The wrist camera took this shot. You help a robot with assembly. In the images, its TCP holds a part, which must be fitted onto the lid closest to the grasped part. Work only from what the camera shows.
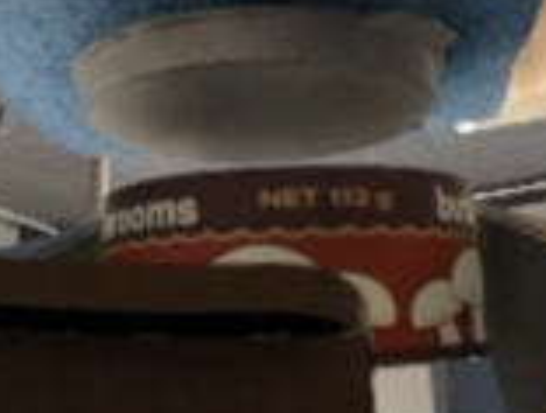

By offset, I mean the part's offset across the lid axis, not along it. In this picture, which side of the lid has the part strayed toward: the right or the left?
It has strayed toward the right.
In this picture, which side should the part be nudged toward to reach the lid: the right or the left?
It should be nudged toward the left.
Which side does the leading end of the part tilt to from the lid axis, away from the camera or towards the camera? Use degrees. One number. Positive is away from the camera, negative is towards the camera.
-0.2
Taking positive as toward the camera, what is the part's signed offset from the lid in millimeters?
-7.3 mm
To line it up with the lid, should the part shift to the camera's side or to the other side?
the camera's side
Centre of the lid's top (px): (259, 123)
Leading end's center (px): (288, 207)
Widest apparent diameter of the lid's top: 356 px
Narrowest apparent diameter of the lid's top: 102 px
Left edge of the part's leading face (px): (106, 207)
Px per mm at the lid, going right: 5.7
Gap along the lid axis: 14.3 mm
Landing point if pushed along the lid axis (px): (285, 133)
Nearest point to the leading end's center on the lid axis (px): (262, 200)
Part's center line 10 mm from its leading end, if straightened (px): (291, 260)
